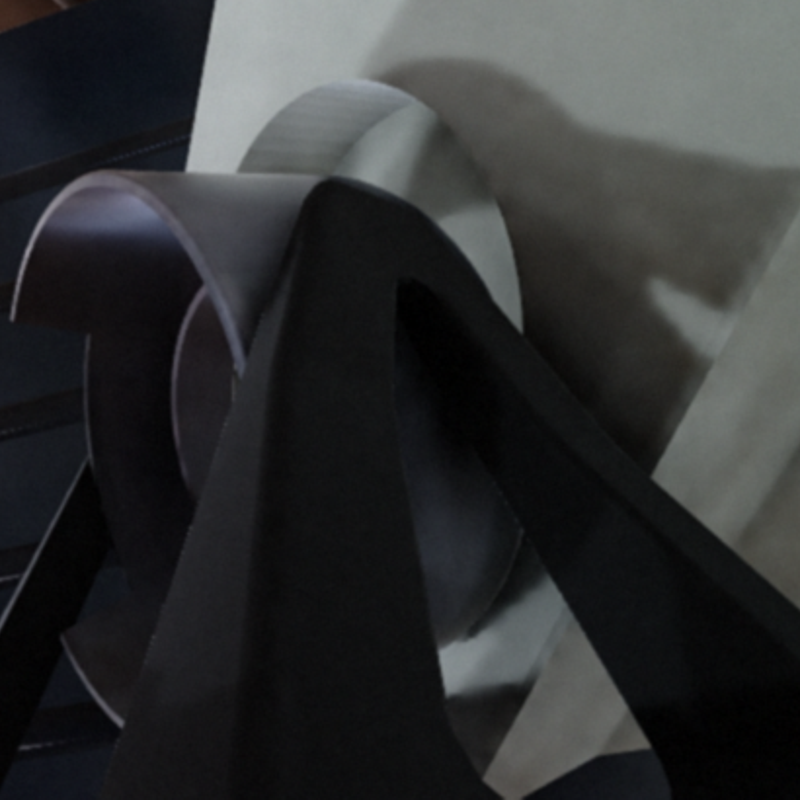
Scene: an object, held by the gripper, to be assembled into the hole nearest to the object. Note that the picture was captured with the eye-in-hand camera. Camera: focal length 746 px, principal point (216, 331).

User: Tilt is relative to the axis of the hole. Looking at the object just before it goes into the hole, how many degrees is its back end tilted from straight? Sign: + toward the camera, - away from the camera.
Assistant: +4°
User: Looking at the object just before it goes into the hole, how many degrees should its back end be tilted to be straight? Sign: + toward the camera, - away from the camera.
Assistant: -4°
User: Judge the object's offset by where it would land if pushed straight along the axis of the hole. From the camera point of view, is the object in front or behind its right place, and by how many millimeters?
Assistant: In front, 2 mm
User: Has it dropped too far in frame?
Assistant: Yes
